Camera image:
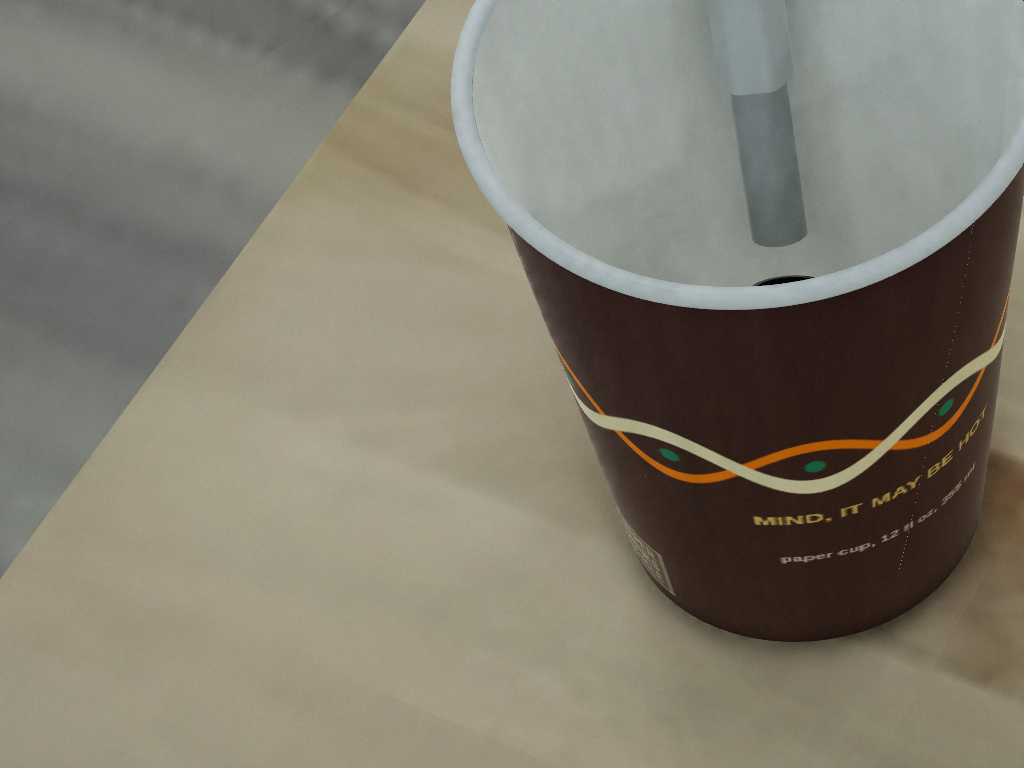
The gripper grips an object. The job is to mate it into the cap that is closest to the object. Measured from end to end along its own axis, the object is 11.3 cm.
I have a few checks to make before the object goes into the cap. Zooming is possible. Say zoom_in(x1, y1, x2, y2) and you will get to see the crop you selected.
zoom_in(610, 0, 920, 310)
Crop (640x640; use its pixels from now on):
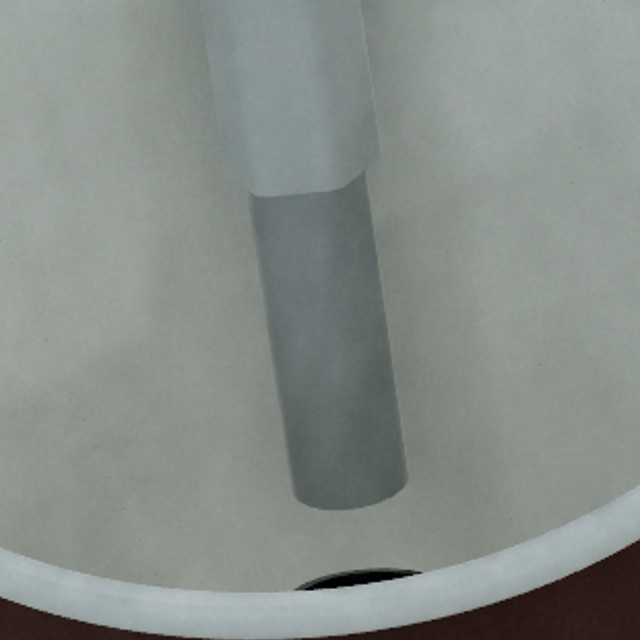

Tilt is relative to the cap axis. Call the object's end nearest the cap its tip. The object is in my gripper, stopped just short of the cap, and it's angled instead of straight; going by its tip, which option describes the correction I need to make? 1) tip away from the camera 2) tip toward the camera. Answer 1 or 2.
2

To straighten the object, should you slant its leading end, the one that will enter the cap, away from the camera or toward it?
toward

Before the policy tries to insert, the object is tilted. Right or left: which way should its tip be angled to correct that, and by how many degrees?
Left, 3 degrees

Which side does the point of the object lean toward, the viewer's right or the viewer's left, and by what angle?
The viewer's right, 3°

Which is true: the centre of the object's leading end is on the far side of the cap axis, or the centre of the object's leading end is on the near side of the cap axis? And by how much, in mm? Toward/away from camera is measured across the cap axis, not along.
Far side, 2.0 mm

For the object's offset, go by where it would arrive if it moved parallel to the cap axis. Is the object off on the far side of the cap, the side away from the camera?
Yes

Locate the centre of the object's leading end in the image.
(350, 481)

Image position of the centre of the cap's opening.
(366, 594)

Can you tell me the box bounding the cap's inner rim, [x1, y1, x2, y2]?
[298, 571, 434, 617]

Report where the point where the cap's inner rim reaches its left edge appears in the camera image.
(297, 600)

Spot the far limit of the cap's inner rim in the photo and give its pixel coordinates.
(364, 572)

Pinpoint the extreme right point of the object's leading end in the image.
(409, 473)

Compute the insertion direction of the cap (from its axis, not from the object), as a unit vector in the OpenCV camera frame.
[0.10, 0.93, 0.34]

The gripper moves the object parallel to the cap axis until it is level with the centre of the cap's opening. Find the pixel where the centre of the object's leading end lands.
(358, 586)
